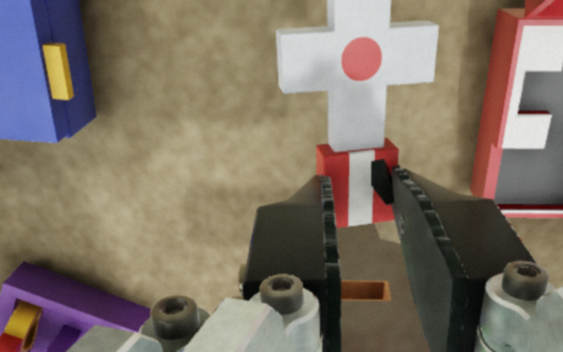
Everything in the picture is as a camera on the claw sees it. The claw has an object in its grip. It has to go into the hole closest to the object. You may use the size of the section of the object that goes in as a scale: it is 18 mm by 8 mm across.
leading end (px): [355, 217]
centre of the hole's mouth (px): [353, 290]
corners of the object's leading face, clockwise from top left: [316, 215], [383, 206], [394, 220], [324, 230]
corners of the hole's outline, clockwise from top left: [320, 281], [384, 281], [386, 299], [320, 298]
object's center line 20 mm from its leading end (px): [357, 142]
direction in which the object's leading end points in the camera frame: [0.01, 0.85, 0.52]
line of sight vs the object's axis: 61°
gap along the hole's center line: 28 mm
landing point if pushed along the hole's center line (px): [352, 306]
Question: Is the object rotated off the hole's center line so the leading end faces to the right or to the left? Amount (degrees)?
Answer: 1° right
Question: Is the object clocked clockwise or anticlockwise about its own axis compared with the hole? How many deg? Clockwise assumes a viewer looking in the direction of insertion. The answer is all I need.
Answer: 15° anticlockwise
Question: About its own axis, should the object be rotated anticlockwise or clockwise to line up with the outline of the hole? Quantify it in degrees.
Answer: 15° clockwise
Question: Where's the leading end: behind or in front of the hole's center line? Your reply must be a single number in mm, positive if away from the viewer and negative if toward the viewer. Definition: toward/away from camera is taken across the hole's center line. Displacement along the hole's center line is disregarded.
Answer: -8
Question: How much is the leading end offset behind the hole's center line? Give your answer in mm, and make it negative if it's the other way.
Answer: -8
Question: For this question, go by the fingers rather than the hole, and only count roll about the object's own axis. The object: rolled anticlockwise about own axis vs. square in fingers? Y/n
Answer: yes
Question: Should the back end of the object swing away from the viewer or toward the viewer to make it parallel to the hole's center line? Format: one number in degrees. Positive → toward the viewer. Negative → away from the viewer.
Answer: -1
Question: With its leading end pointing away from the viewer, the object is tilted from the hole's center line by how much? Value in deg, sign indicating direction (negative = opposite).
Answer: +1
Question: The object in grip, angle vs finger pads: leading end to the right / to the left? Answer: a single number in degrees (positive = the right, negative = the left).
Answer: 0
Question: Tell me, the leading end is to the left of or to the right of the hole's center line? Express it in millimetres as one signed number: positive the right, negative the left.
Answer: 0
